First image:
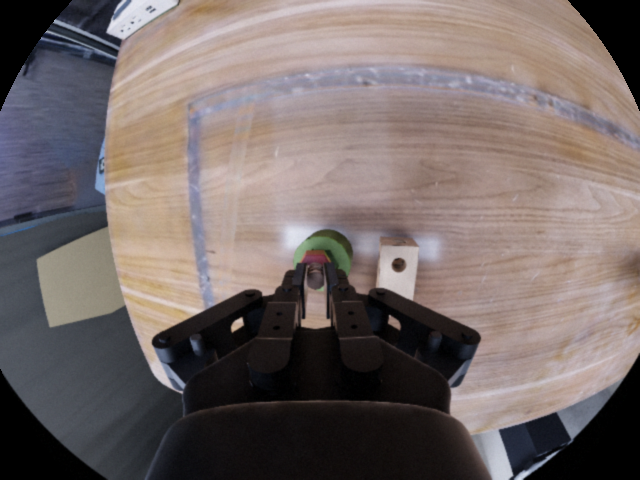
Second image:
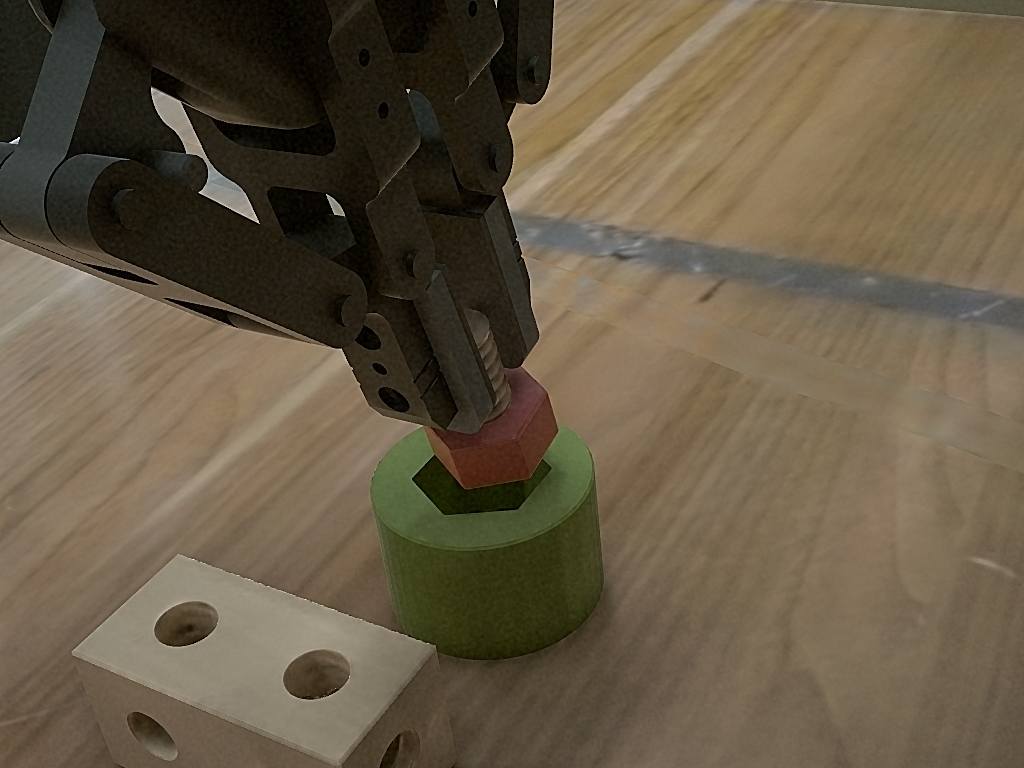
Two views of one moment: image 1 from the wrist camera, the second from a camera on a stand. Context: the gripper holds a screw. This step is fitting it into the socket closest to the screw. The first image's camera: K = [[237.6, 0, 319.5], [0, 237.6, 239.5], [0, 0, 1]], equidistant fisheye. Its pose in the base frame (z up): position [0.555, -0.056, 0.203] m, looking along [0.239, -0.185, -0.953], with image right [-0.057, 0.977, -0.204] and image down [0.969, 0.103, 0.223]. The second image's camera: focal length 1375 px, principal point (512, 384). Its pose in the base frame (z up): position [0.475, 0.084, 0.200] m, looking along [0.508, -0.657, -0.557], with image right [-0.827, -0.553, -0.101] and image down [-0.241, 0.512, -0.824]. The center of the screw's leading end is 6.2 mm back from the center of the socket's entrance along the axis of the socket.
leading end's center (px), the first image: (315, 264)
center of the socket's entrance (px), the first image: (321, 264)
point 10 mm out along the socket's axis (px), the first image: (318, 269)
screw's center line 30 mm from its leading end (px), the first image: (315, 279)
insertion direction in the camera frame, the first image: [0.20, -0.22, 0.95]
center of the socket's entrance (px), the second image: (481, 473)
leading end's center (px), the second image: (496, 443)
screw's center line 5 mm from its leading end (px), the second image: (490, 426)
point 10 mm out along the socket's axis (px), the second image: (475, 434)
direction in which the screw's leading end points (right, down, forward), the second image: [0.22, 0.69, 0.69]
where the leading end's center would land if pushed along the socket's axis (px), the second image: (499, 467)
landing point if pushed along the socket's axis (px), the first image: (317, 261)

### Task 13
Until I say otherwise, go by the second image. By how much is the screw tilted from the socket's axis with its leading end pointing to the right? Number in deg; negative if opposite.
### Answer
+8

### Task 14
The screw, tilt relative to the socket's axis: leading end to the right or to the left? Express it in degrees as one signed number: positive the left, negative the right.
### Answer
-8

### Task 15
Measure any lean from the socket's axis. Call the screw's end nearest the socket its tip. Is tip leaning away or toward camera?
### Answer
away

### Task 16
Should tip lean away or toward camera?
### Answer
toward

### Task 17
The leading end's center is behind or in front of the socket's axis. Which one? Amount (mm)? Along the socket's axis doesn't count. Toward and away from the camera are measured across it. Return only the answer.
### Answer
behind, 1.0 mm

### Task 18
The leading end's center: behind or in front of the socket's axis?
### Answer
behind

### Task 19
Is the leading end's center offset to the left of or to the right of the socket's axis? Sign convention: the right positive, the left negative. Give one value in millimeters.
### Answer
+3.9

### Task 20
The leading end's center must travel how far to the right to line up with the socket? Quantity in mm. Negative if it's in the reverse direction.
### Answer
-3.9
